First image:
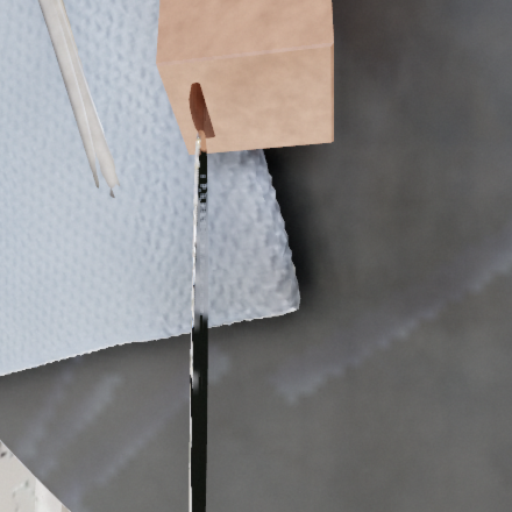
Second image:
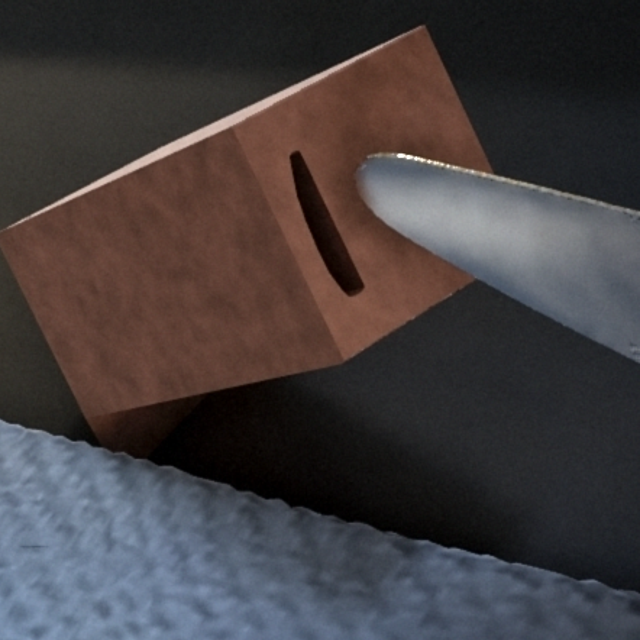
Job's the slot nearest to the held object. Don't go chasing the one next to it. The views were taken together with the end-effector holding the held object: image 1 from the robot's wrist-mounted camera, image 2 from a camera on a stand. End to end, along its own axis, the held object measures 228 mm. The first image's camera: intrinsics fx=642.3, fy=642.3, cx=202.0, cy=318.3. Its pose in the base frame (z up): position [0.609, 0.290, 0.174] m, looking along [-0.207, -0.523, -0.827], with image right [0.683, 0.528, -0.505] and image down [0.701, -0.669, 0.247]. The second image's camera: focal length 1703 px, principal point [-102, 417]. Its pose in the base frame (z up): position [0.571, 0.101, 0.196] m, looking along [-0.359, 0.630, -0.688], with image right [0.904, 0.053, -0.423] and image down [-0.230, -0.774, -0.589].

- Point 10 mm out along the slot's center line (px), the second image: [376, 207]
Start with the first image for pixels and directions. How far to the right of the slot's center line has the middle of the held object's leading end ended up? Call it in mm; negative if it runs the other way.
0.5
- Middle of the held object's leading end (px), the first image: [201, 130]
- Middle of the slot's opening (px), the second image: [321, 225]
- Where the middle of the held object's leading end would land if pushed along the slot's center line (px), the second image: [314, 190]
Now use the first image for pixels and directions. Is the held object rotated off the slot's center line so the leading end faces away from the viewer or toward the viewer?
Toward
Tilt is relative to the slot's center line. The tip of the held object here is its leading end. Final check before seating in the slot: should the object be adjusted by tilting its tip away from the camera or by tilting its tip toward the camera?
It should be adjusted by tilting its tip 31° away from the camera.
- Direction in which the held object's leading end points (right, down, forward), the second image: [-0.49, -0.40, 0.77]
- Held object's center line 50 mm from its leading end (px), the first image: [196, 367]
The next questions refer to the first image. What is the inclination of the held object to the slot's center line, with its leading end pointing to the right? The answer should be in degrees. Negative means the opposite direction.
-1
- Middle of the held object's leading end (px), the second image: [355, 175]
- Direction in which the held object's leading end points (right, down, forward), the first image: [0.02, -0.98, -0.21]
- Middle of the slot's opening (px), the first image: [199, 112]
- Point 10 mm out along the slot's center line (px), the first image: [198, 152]
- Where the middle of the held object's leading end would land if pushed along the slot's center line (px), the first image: [202, 99]
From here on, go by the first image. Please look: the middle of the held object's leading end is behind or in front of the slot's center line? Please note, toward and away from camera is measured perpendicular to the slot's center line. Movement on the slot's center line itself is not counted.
In front
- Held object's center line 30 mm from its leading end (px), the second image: [565, 263]
